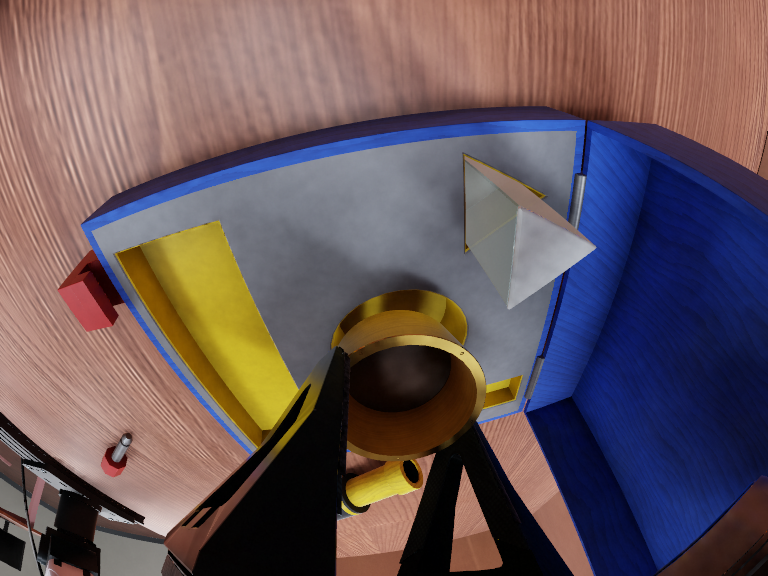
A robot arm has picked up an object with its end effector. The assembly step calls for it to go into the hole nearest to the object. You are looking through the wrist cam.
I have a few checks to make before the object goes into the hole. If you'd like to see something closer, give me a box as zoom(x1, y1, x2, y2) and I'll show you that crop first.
zoom(210, 180, 520, 490)
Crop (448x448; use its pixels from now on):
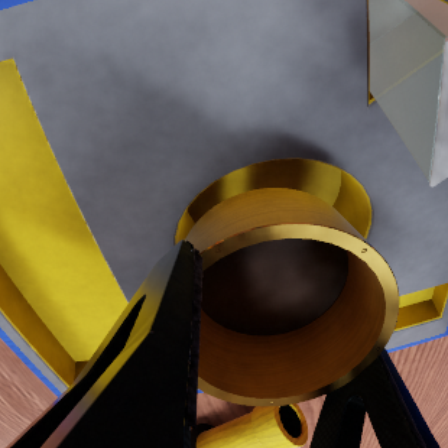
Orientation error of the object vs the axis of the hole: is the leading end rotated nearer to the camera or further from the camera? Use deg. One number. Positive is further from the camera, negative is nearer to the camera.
+16
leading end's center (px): (269, 268)
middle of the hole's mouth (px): (276, 239)
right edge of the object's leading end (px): (355, 246)
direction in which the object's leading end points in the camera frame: [-0.09, -0.36, 0.93]
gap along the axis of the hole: 10.1 mm
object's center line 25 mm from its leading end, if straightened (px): (286, 343)
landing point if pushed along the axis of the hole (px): (263, 241)
